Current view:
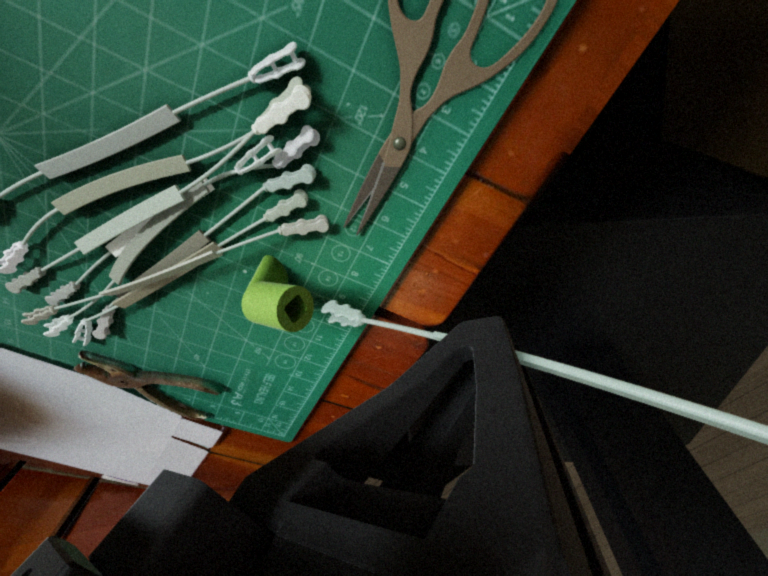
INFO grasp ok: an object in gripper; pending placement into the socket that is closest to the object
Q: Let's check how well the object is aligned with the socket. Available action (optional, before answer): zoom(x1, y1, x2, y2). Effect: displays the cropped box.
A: zoom(260, 240, 380, 360)
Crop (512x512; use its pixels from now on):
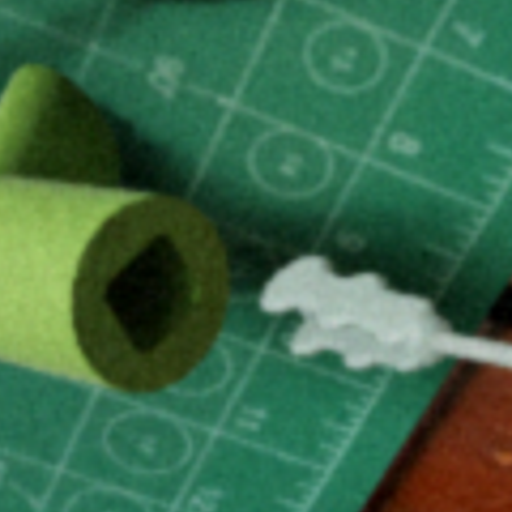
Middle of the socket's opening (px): (154, 294)
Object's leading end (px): (293, 301)
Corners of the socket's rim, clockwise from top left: (99, 290), (165, 228), (205, 297), (143, 360)
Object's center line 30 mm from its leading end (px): (429, 345)
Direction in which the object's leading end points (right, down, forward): [-0.65, -0.13, 0.75]
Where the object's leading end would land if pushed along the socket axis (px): (159, 277)
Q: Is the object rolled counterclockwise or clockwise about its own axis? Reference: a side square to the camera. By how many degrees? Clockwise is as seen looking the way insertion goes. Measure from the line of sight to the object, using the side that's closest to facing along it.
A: Clockwise, 34°
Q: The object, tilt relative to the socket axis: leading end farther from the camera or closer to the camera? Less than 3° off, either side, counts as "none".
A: Farther
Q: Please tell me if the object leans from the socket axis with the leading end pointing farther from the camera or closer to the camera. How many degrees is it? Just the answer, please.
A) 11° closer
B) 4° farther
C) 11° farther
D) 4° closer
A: C
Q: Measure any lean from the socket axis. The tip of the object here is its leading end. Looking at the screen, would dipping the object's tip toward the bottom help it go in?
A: Yes
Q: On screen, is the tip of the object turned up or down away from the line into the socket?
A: up
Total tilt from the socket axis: 12°
